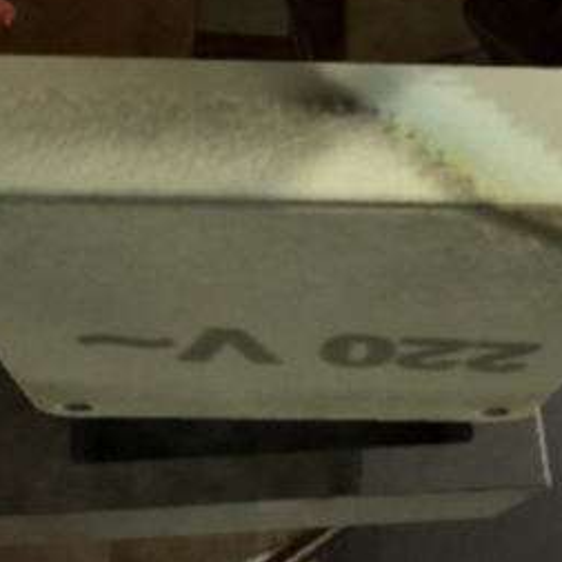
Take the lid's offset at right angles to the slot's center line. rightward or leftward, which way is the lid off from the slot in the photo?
rightward

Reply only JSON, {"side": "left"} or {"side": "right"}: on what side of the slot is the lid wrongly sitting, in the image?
{"side": "right"}

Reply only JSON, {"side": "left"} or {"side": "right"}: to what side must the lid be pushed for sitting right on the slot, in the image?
{"side": "left"}

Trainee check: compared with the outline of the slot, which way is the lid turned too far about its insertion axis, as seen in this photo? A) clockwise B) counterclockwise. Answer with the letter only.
A

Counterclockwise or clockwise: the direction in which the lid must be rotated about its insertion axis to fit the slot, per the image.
counterclockwise

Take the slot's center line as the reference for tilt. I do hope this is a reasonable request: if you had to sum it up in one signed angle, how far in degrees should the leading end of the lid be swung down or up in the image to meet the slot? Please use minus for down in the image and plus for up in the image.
+3°

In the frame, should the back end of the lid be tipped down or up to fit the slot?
down

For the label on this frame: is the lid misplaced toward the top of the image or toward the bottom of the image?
Bottom

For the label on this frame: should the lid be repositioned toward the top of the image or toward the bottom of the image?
Top

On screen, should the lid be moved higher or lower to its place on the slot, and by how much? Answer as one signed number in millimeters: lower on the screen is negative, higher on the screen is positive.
+3.3 mm
